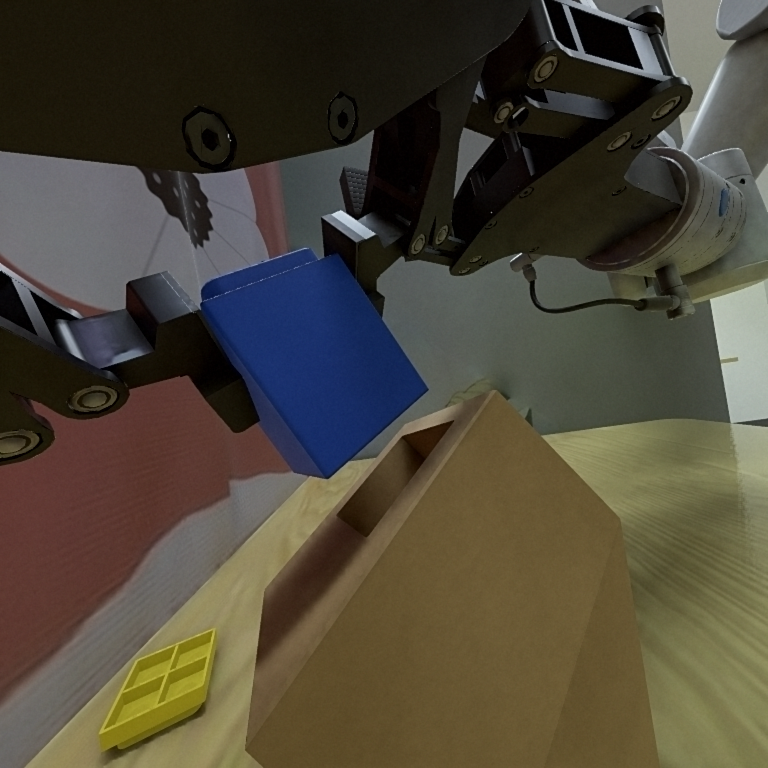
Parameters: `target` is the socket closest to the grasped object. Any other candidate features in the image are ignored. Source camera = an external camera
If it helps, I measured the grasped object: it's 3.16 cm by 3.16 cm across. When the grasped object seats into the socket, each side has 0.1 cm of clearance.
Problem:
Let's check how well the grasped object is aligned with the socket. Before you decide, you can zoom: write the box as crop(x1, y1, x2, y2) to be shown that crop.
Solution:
crop(120, 190, 540, 610)
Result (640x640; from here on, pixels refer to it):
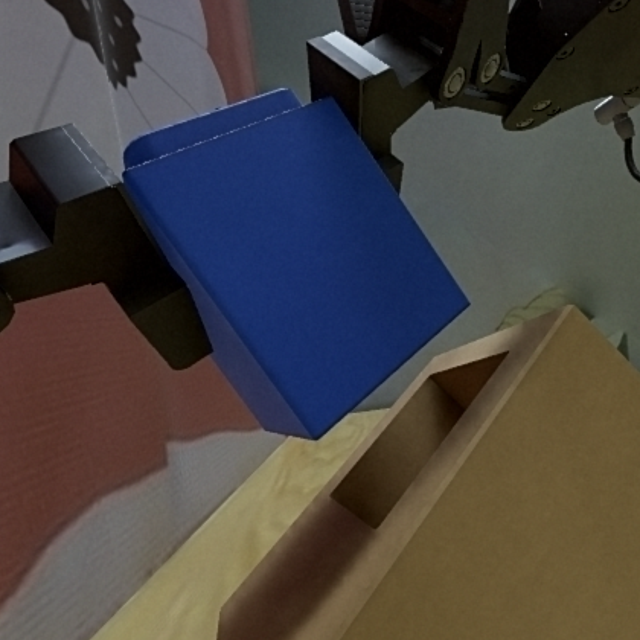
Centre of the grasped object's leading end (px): [361, 371]
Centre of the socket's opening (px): [410, 429]
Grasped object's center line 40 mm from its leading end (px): [220, 172]
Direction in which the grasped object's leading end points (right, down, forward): [0.56, 0.82, 0.09]
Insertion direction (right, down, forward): [0.70, 0.71, 0.03]
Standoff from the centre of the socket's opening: 14 mm
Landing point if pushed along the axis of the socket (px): [419, 430]
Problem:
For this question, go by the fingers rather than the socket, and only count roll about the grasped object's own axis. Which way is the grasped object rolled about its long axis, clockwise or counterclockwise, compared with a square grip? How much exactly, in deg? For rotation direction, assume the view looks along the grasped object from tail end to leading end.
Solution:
Counterclockwise, 5°
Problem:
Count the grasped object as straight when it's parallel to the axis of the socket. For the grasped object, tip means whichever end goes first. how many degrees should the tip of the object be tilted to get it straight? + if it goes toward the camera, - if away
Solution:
+5°
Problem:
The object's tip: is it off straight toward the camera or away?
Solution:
Away, by 5°.
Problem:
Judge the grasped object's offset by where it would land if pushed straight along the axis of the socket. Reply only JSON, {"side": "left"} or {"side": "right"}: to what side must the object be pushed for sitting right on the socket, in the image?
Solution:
{"side": "left"}
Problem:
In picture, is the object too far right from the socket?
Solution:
Yes
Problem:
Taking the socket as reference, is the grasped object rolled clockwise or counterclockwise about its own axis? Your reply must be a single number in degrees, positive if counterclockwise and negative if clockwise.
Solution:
+5
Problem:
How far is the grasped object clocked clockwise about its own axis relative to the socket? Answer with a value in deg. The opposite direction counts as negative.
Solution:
-5
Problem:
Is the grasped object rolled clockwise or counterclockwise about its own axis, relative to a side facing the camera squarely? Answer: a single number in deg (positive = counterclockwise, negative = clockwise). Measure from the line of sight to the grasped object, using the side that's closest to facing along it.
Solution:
+21
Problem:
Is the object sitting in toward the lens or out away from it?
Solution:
in
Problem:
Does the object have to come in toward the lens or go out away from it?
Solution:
out
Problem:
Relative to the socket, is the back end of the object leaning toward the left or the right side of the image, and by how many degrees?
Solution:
Toward the right side, 9 degrees
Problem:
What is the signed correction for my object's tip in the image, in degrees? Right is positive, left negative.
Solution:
9°
